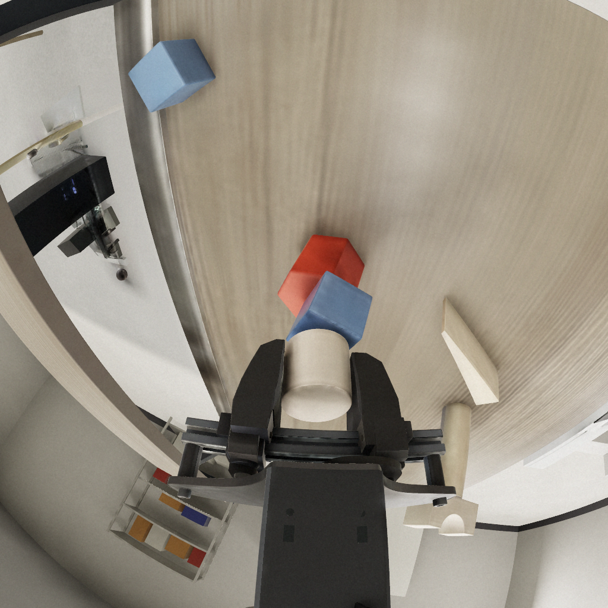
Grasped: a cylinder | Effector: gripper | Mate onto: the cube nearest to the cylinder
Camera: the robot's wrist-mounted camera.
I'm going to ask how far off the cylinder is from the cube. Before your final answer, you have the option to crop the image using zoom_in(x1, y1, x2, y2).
zoom_in(250, 280, 400, 430)
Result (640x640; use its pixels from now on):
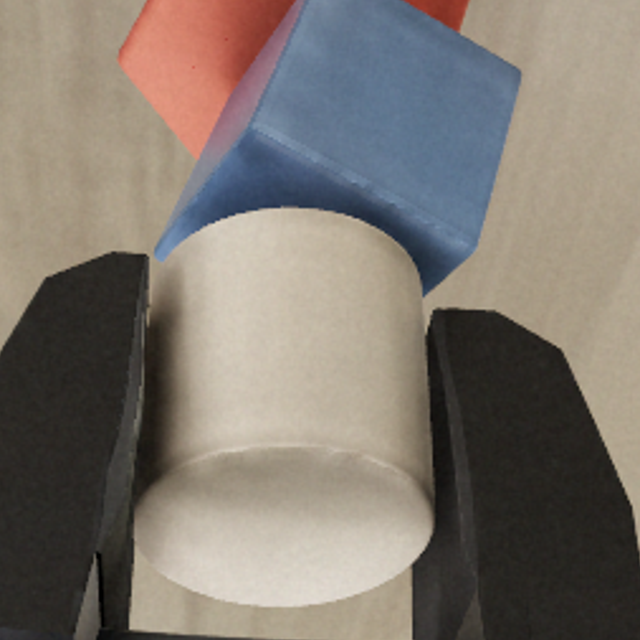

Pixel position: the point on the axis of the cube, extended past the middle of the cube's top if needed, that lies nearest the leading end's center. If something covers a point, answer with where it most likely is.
(284, 303)

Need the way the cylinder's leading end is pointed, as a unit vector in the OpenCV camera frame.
[0.03, -0.65, 0.76]

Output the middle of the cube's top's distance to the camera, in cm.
15.0 cm

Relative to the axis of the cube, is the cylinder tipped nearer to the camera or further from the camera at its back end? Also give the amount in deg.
8° nearer

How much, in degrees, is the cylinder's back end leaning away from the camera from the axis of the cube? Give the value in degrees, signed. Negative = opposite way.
-8

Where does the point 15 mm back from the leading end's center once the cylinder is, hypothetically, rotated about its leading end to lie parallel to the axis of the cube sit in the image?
(242, 414)

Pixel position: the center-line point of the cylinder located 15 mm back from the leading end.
(286, 414)

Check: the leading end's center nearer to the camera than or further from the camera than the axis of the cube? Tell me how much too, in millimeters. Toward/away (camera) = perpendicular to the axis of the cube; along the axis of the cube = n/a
0 mm

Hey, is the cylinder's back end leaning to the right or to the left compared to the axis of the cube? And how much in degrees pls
16° right

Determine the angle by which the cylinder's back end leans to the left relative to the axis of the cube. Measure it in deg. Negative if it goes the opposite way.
-16

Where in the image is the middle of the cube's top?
(302, 257)

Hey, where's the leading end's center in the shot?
(287, 302)

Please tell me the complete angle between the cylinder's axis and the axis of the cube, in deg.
18

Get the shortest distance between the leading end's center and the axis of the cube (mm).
0
